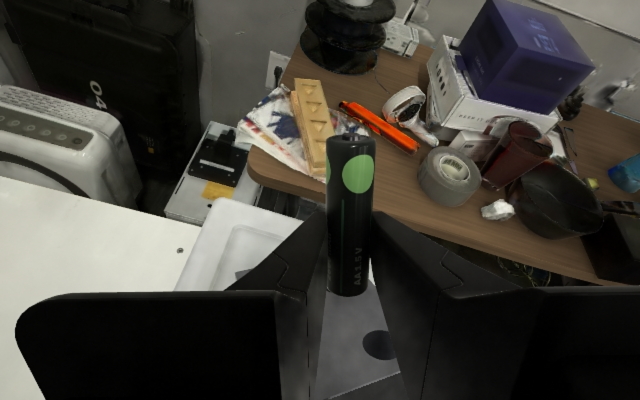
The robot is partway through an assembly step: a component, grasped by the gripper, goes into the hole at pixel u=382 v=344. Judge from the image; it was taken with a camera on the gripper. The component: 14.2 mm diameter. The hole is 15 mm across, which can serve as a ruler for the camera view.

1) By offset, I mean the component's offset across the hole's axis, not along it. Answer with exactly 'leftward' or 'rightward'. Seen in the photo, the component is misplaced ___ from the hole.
leftward
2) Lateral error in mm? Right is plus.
-13.5 mm
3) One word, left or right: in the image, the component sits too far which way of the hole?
left
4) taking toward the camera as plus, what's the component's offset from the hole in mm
+6.6 mm
